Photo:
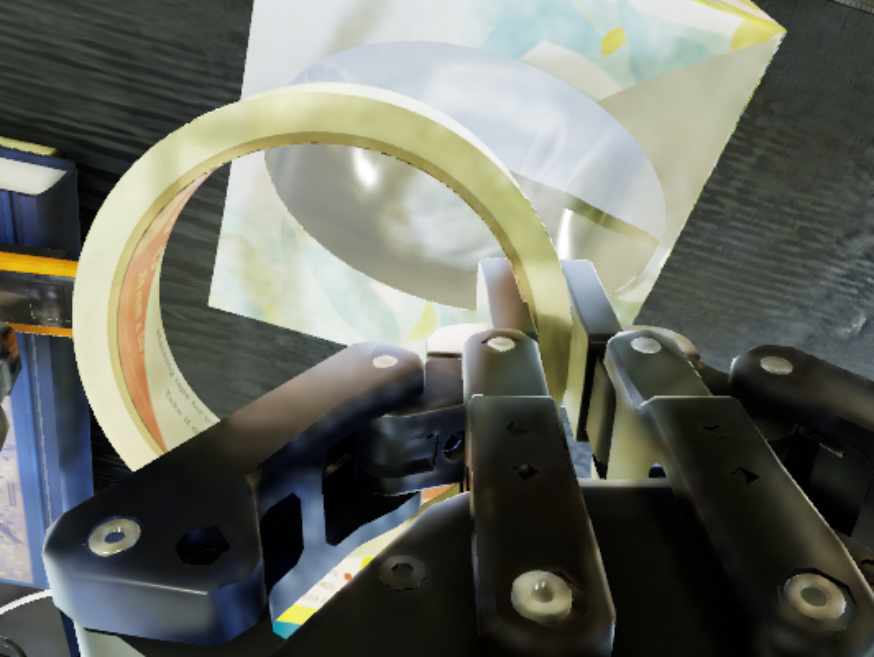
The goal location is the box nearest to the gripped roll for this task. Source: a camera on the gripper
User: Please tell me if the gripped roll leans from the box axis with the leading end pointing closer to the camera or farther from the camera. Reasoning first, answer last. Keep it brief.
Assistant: Leading end at (336, 308)
20 mm back along its center line: (325, 342)
If it were straight, that would be at (318, 363)
The difference has a component of 20.4 px closer to the camera
At about 4.06 px/mm, that's 20.4 / 4.06 = 5.0 mm
Its tail end leans asin(5.0 / 20) = 14° that way, so its leading end points farther from the camera
Answer: farther

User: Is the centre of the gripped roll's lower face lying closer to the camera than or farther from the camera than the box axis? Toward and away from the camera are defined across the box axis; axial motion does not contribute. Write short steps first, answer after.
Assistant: Leading end at (336, 308), box at (457, 187)
Gap along the axis ≈ 38.0 mm
Pushed straight on, it lands at (363, 227)
Its miss has a component of 61.6 px farther from the camera
Scale that way ≈ 3.61 px/mm
Offset = 61.6 / 3.61 = 17.1 mm
Answer: farther

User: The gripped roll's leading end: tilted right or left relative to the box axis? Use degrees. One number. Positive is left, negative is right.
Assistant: +2

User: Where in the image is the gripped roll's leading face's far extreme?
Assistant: (298, 491)

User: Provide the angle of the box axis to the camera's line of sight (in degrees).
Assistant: 25 deg

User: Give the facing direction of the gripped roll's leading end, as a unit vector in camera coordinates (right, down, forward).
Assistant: [0.00, -0.35, 0.94]

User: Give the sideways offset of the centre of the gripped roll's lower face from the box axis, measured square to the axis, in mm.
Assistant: 26.8 mm
